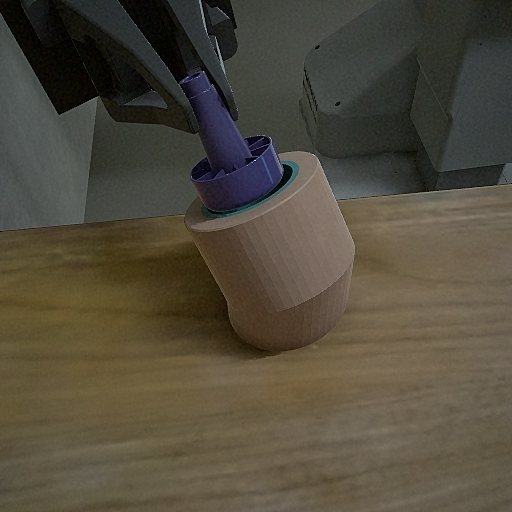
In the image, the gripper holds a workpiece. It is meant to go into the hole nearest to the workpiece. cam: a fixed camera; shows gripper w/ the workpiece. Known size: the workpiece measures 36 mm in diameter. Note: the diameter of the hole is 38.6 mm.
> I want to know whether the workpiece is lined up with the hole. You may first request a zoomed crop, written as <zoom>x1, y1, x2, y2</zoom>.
<zoom>110, 0, 370, 260</zoom>
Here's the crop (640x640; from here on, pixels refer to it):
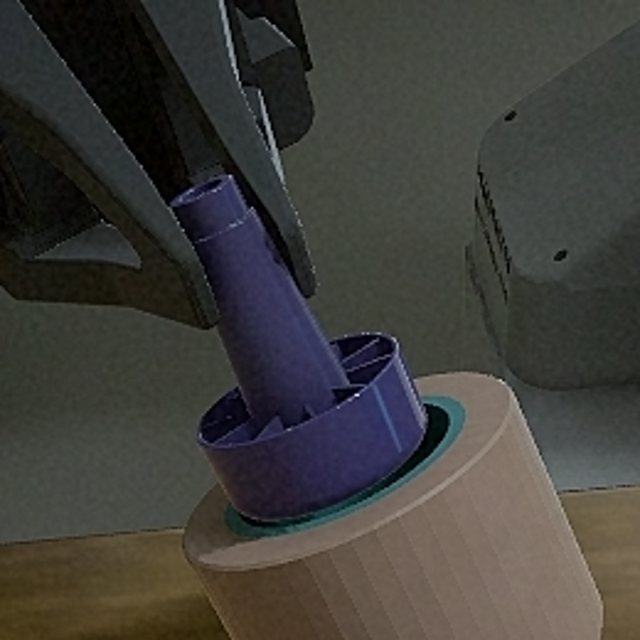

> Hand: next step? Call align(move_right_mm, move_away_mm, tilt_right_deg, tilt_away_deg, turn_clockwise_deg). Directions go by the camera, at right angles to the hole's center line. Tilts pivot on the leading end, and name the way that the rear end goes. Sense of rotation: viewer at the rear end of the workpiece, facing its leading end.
align(1.8, 2.2, -1, 1, 0)

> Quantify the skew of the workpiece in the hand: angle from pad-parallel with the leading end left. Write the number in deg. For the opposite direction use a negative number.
-1.3
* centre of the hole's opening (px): (343,463)
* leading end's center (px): (334,469)
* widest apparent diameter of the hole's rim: 232 px
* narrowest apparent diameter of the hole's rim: 78 px
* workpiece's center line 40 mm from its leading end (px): (228,249)
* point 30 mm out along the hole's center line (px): (264,303)
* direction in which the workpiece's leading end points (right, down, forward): [0.40, 0.80, 0.44]
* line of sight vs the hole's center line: 70.3°

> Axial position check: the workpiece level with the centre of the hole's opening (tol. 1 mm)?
yes
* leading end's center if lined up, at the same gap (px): (341,460)
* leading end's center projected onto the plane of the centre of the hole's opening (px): (335,472)
